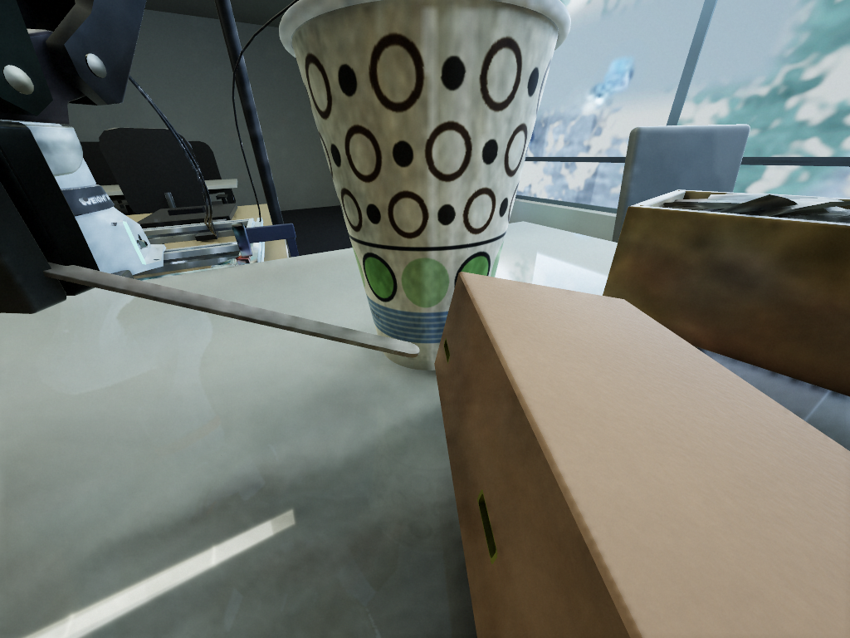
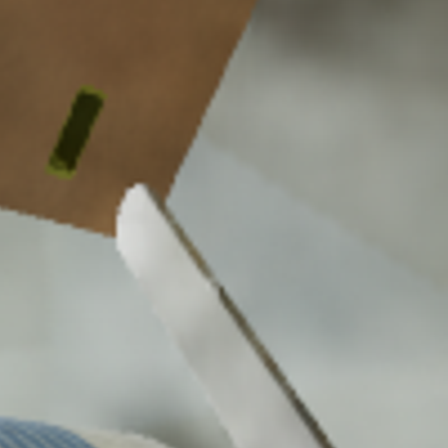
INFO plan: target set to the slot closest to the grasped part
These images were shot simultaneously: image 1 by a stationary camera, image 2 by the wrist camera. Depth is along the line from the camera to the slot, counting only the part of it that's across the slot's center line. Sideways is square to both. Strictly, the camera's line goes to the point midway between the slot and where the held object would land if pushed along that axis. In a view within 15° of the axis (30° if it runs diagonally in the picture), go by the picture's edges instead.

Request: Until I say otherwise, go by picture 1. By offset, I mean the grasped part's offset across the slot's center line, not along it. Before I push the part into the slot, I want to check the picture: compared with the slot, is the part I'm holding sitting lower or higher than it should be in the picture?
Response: lower
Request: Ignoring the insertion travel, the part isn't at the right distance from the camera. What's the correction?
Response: Bring it closer to the camera.
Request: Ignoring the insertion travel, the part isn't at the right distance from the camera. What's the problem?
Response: It's too far from the camera.
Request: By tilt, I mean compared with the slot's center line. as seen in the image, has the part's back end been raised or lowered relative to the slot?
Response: it's been raised.
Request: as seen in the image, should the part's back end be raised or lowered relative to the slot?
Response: it should be lowered.
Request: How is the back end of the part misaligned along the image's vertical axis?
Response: Tilted up
